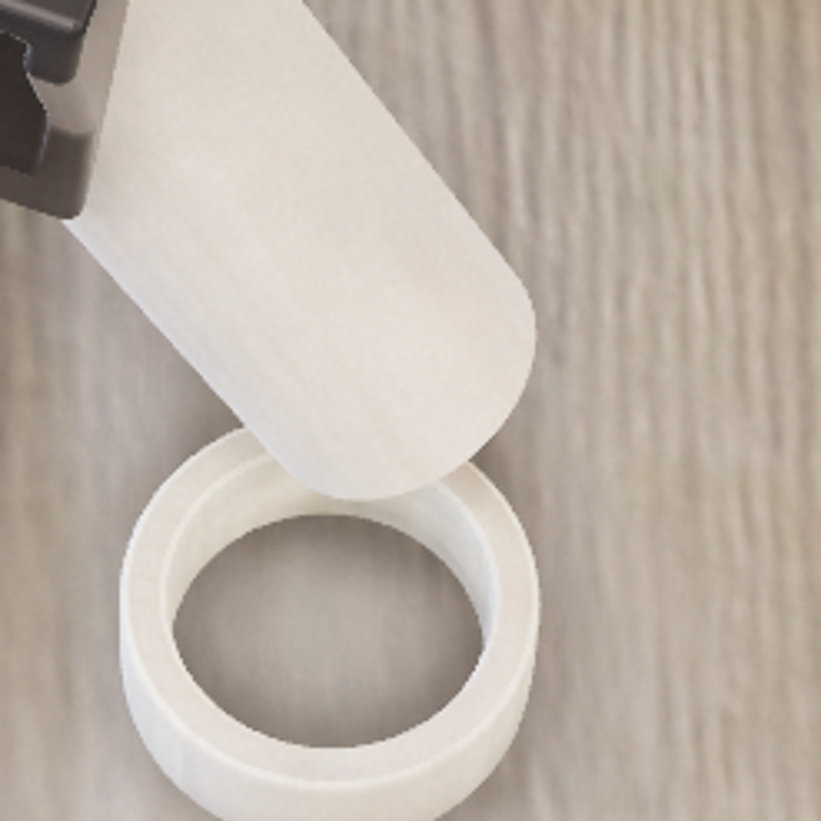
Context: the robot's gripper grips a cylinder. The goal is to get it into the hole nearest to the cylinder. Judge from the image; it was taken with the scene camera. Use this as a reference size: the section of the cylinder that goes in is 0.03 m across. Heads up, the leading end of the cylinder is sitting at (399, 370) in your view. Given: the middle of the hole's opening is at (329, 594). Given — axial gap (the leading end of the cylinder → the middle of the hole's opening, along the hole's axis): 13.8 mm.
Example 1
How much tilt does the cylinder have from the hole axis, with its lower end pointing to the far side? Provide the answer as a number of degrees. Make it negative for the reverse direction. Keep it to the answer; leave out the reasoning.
-5
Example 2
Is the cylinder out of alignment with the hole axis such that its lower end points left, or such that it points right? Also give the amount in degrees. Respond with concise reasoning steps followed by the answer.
Lower end at (399, 370)
50 mm back along its center line: (162, 87)
If it were straight, that would be at (418, 108)
The difference has a component of 258.4 px left
At about 11.0 px/mm, that's 258.4 / 11.0 = 23.5 mm
Its tail end leans asin(23.5 / 50) = 28° that way, so its lower end points right
So: Right, 28°
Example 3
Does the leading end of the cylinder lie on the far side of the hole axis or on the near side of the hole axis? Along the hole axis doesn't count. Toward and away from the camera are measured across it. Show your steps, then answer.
Lower end at (399, 370), hole at (329, 594)
Gap along the axis ≈ 13.8 mm
Pushed straight in, it lands at (394, 434)
Its miss has a component of 163.7 px to the far side
Scale that way ≈ 8.86 px/mm
Offset = 163.7 / 8.86 = 18.5 mm
So: Far side
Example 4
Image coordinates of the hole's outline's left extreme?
(161, 583)
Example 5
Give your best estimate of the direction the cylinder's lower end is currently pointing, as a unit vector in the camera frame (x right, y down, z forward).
[0.40, 0.53, 0.75]
